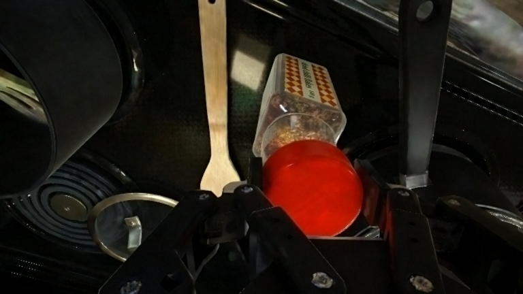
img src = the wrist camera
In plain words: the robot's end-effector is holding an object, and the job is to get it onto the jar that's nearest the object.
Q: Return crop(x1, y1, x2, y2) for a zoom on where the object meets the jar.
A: crop(220, 100, 380, 260)
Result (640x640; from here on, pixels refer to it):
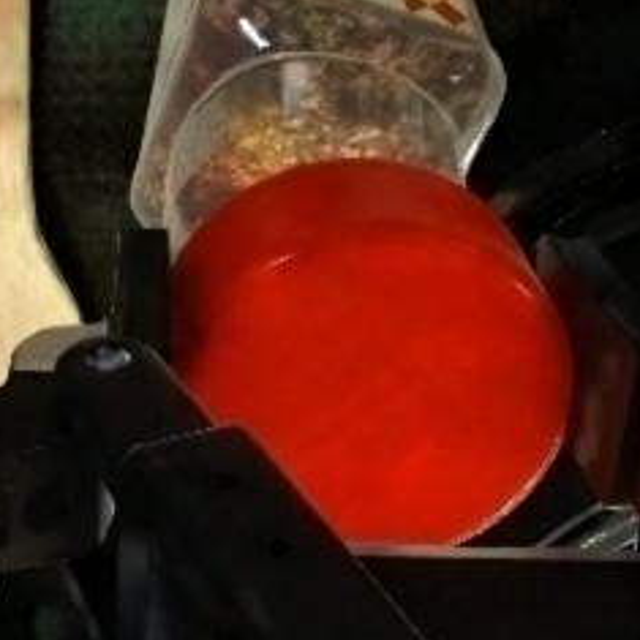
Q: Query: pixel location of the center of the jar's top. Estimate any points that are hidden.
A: [317, 259]
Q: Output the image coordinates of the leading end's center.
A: [343, 330]
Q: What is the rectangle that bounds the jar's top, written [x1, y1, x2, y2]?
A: [159, 121, 478, 376]
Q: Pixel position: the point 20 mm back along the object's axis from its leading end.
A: [367, 406]
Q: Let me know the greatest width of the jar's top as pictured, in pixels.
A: 319 px
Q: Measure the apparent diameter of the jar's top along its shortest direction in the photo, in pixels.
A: 252 px
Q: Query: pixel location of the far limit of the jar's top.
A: [328, 376]
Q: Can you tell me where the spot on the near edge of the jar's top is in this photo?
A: [304, 122]
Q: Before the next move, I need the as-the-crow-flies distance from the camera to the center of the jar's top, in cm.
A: 18.4 cm
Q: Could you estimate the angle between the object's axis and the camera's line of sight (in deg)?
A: 32°
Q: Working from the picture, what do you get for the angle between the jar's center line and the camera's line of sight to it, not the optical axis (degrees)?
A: 37°
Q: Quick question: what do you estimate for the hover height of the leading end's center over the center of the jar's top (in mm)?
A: 13.9 mm
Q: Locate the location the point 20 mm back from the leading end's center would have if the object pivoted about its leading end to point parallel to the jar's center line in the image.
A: [353, 426]
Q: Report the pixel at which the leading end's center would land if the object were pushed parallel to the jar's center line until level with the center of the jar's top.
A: [338, 274]
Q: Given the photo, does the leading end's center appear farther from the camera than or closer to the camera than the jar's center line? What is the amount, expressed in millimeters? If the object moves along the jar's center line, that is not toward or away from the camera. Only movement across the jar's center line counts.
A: farther, 3.4 mm
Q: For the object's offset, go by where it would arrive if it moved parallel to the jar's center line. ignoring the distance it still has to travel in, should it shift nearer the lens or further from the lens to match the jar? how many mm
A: nearer the lens, 3.4 mm
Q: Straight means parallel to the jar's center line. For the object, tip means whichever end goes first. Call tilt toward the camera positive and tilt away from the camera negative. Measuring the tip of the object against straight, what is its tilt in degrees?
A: -9°
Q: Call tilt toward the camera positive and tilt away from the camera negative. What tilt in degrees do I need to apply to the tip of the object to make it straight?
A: +9°
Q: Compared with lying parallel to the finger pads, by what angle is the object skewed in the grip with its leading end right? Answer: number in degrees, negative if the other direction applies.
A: -1
